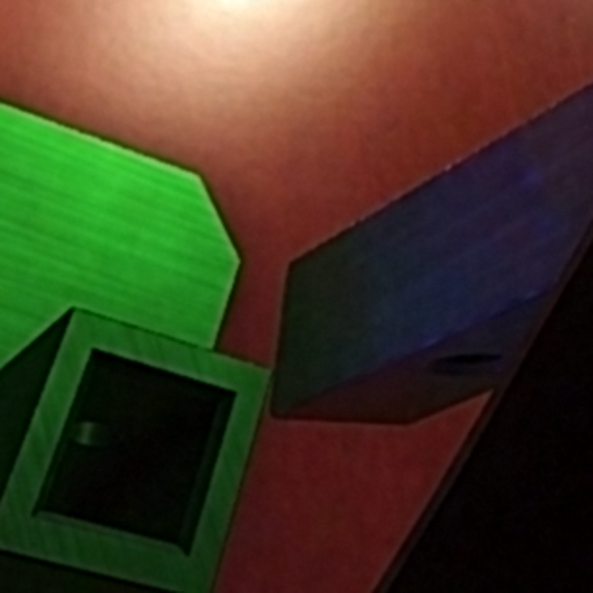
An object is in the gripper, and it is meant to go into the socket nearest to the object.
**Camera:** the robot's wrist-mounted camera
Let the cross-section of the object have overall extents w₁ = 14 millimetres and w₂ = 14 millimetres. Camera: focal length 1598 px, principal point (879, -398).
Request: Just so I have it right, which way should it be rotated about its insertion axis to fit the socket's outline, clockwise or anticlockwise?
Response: Clockwise

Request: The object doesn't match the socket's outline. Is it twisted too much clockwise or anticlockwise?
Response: anticlockwise

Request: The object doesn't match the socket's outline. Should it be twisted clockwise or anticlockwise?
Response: clockwise

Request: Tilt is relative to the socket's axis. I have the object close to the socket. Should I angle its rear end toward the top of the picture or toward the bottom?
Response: Top

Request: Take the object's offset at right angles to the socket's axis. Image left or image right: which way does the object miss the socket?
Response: Image right

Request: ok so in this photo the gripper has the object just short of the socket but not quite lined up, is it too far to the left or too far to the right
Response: too far to the right

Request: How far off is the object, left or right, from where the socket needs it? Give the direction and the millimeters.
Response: 4.9 mm right
